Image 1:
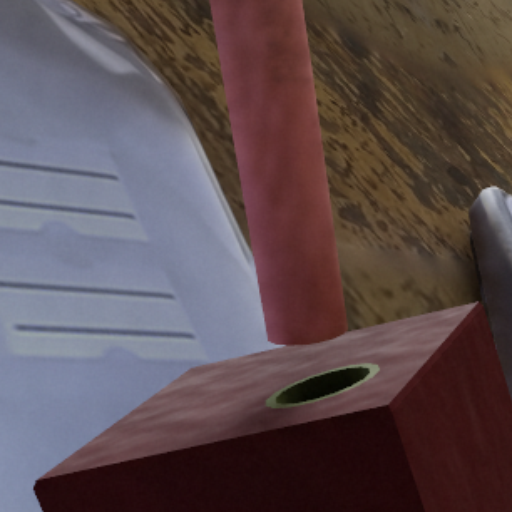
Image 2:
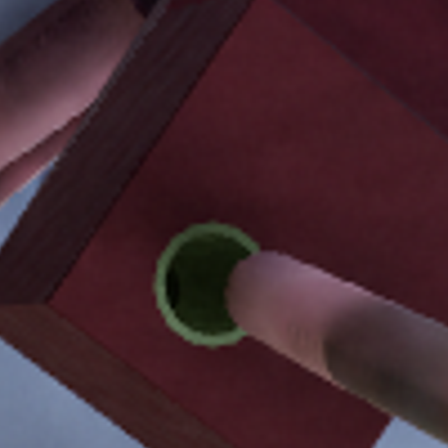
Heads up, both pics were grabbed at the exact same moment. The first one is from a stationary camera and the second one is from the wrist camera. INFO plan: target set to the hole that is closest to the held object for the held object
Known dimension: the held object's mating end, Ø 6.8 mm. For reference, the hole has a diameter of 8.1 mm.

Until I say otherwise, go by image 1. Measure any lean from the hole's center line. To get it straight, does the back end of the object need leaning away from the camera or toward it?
Away from the camera
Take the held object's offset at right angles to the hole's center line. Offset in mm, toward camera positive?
-3.2 mm
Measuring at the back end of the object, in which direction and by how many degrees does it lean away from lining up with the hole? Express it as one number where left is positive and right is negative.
-9.6°
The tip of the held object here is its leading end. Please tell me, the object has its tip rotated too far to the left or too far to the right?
Too far to the left.
